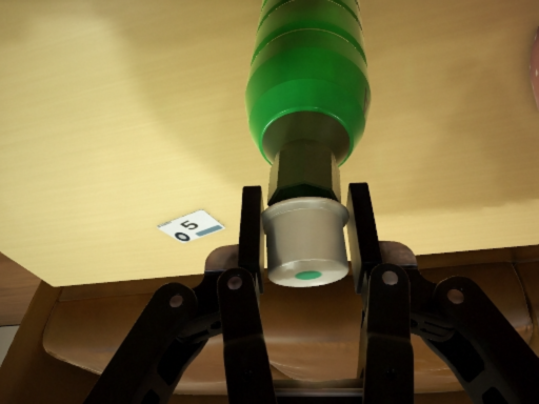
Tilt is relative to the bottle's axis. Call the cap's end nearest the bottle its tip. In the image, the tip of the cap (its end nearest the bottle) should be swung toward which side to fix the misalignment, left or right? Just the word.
right
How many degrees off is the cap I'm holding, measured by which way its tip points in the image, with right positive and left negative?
-6°
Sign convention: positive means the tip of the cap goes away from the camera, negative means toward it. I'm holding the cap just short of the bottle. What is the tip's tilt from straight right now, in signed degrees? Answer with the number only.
-10
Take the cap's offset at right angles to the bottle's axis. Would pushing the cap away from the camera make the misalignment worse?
Yes
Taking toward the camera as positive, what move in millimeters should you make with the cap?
2.2 mm
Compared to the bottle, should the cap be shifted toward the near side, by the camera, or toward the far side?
Toward the near side, 2.2 mm.
